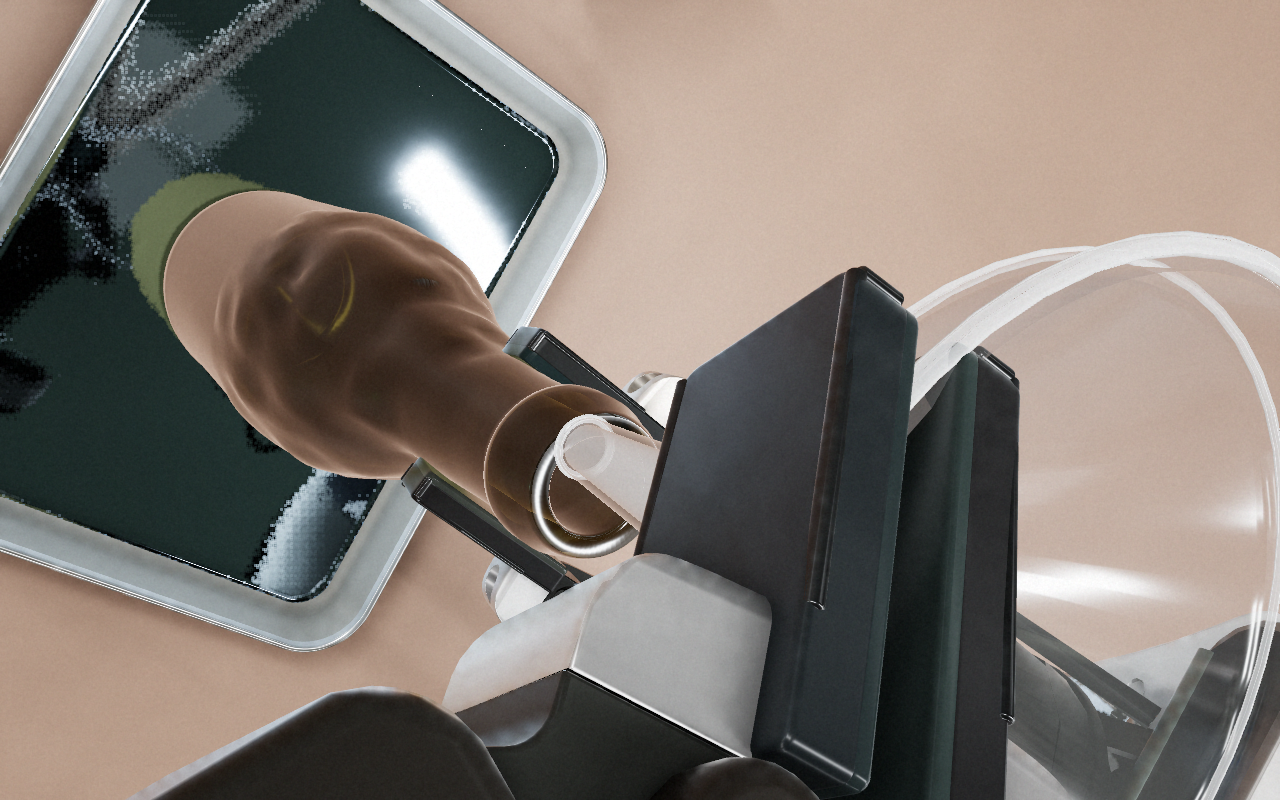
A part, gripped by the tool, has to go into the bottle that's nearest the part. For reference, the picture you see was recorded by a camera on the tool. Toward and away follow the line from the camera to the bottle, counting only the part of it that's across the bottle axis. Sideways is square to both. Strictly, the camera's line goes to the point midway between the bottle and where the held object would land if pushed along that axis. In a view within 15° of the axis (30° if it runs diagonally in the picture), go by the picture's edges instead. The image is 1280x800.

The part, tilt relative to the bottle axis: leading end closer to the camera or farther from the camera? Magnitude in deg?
1° closer
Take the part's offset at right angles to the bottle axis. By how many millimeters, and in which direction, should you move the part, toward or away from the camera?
8.8 mm away from the camera
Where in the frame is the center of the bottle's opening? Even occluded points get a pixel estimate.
(598, 487)
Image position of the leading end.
(583, 446)
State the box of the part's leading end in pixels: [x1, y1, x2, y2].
[552, 413, 612, 479]
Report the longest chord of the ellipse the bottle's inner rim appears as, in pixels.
108
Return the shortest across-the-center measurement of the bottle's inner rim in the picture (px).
90
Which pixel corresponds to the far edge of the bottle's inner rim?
(637, 509)
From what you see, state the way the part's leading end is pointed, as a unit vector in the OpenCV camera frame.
[-0.50, -0.23, 0.83]
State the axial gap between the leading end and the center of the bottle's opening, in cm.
0.21
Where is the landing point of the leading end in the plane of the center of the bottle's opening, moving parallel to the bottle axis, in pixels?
(577, 443)
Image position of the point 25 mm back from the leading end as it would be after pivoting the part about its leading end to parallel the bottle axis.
(652, 485)
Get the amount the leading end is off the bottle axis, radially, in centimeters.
1.02
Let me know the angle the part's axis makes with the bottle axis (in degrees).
1
